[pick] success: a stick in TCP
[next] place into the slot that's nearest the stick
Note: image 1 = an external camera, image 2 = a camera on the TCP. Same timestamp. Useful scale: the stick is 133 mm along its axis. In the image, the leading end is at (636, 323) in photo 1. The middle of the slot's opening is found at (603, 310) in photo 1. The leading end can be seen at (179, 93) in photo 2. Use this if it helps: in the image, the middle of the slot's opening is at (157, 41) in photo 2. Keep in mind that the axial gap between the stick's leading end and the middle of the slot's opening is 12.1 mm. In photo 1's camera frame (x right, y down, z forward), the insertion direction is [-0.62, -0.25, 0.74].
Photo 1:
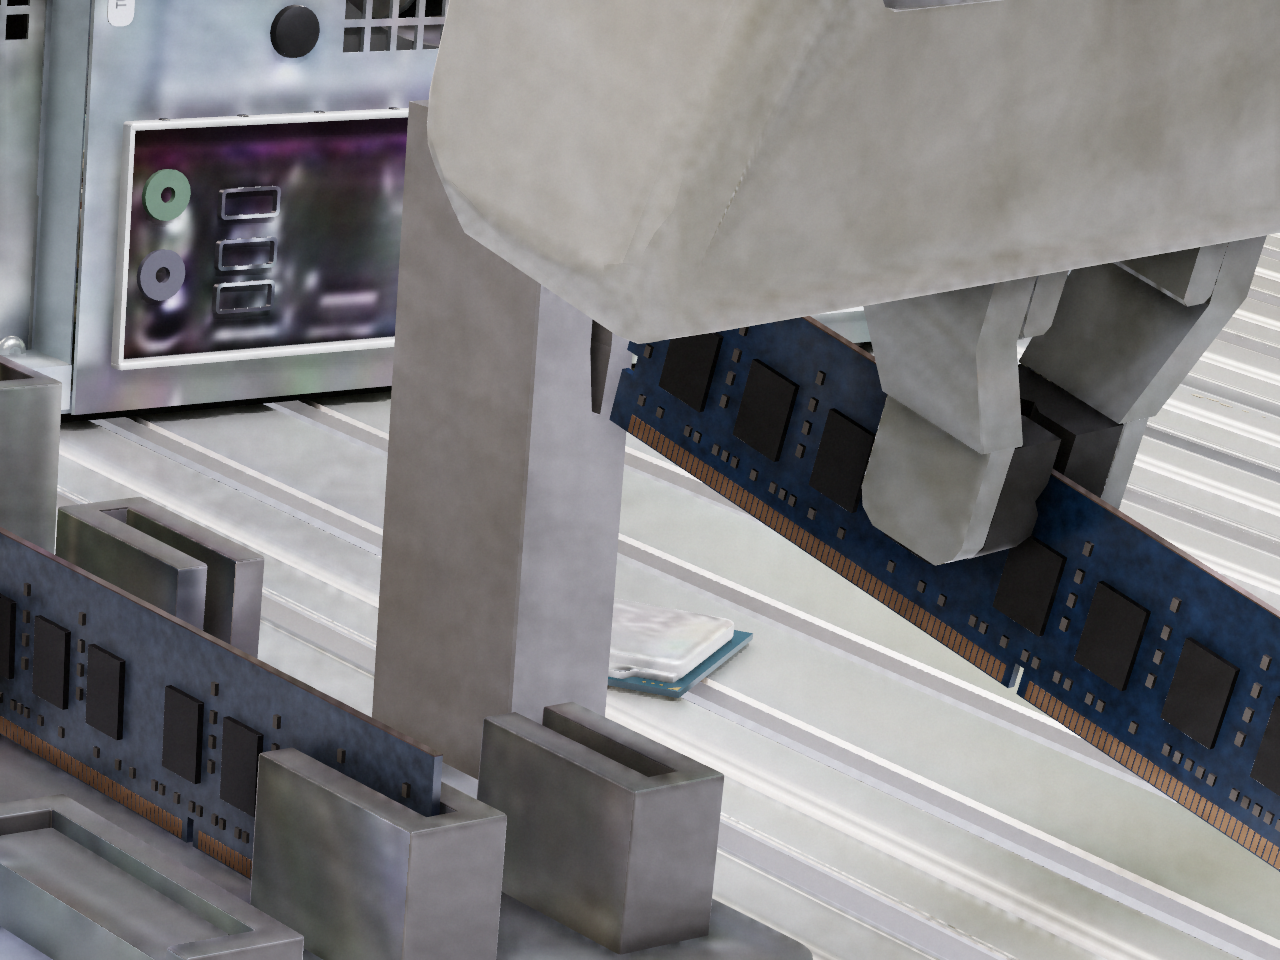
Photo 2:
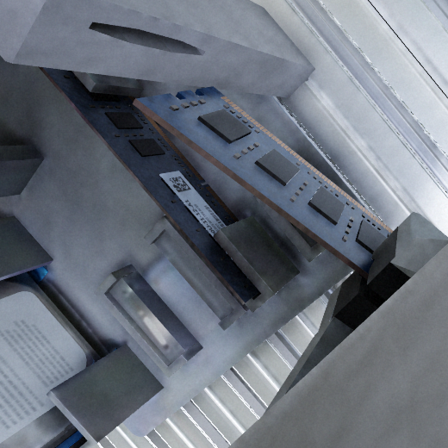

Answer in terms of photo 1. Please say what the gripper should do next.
Tilt the stick's rear end 10° toward the top of the picture and 11° toward the viewer, pivoting on its leading end. Shift the stick 3.9 mm away from the viewer. Then guide it straight in.
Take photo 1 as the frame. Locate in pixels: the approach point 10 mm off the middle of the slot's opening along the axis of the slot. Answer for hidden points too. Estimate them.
(647, 326)
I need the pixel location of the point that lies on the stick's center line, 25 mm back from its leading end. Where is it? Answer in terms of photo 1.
(760, 403)
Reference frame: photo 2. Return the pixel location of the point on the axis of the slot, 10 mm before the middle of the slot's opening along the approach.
(186, 75)
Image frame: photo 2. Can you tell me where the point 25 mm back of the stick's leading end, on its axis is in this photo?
(269, 163)
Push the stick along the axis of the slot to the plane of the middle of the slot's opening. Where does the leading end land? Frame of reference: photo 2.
(144, 52)
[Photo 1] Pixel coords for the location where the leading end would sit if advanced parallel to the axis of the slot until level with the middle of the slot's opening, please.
(583, 303)
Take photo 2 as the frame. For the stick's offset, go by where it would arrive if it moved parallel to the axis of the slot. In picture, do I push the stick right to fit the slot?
Yes
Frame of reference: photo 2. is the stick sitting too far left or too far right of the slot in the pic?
too far left
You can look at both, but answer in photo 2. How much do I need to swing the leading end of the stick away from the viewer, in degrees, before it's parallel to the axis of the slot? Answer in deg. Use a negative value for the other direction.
9
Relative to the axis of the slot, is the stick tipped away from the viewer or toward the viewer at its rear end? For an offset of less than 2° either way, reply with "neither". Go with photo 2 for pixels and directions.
Away
